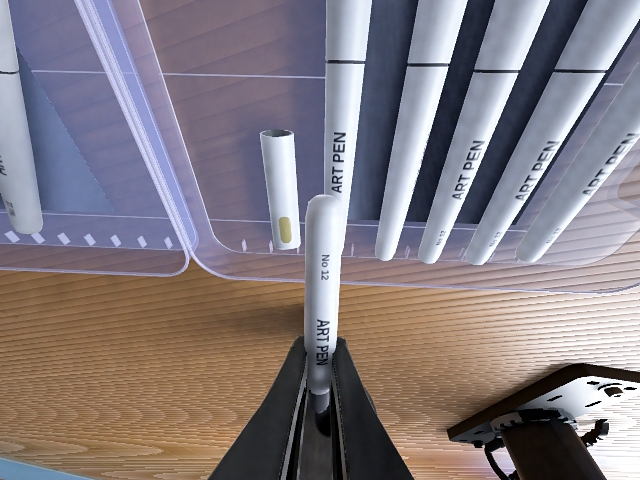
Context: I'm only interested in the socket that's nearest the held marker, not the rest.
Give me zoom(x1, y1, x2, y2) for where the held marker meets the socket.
zoom(230, 350, 360, 480)
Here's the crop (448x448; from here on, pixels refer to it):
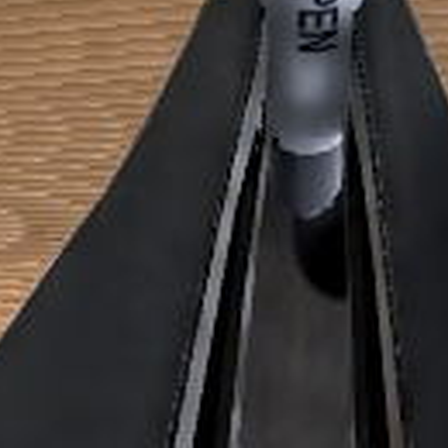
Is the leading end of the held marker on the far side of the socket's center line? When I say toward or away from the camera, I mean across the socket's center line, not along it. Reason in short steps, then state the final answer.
Leading end at x=304, y=211, socket at x=342, y=237
Gap along the axis ≈ 0.6 mm
Pushed straight in, it lands at x=304, y=212
Its miss has a component of 19.8 px away from the camera
Scale that way ≈ 9.08 px/mm
Offset = 19.8 / 9.08 = 2.2 mm
Answer: yes
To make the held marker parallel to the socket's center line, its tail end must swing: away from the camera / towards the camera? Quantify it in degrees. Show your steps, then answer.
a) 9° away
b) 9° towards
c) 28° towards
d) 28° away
Leading end at x=304, y=211
30 mm back along its center line: x=310, y=73
If it were straight, that would be at x=306, y=116
The difference has a component of 44.1 px away from the camera
At about 9.49 px/mm, that's 44.1 / 9.49 = 4.6 mm
Its tail end leans asin(4.6 / 30) = 9° that way, so its leading end points towards the camera
Answer: b
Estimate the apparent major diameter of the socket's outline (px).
116
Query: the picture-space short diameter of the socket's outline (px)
94
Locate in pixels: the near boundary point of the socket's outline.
x=339, y=297
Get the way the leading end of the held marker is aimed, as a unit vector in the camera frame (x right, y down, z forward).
[-0.03, 0.88, 0.47]
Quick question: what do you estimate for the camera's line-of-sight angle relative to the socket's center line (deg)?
15
